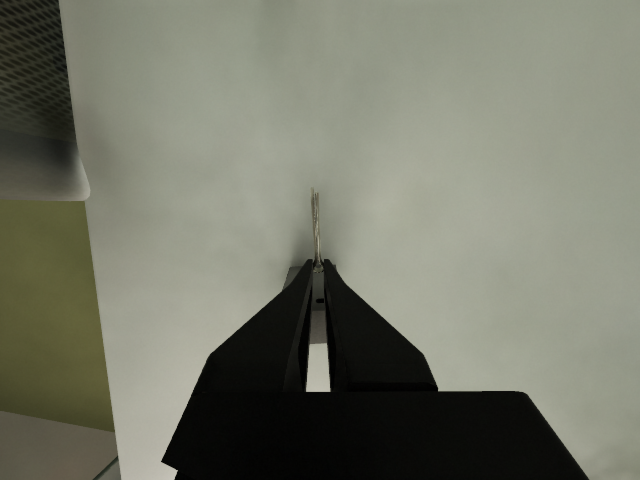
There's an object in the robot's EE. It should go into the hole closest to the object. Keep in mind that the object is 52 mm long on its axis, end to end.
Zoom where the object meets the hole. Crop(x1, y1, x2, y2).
crop(270, 190, 390, 310)
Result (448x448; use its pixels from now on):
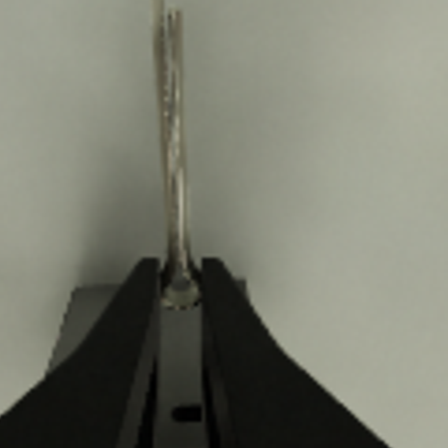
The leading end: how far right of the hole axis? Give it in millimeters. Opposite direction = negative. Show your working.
Leading end at (181, 306), hole at (198, 413)
Gap along the axis ≈ 19.4 mm
Pushed straight in, it lands at (187, 407)
Its miss has a component of 10.4 px left
Scale that way ≈ 5.83 px/mm
Offset = 10.4 / 5.83 = 1.8 mm
=> -1.8
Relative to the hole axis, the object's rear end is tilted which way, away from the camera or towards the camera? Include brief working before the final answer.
If it were straight, the object would be seen about 63° from end-on
It's seen about 48° from end-on
Its rear end leans 63 - 48 = 15° towards the camera, so its leading end points away from the camera
=> Towards
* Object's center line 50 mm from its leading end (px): (166, 10)
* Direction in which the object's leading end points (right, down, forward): [0.03, 0.85, 0.53]
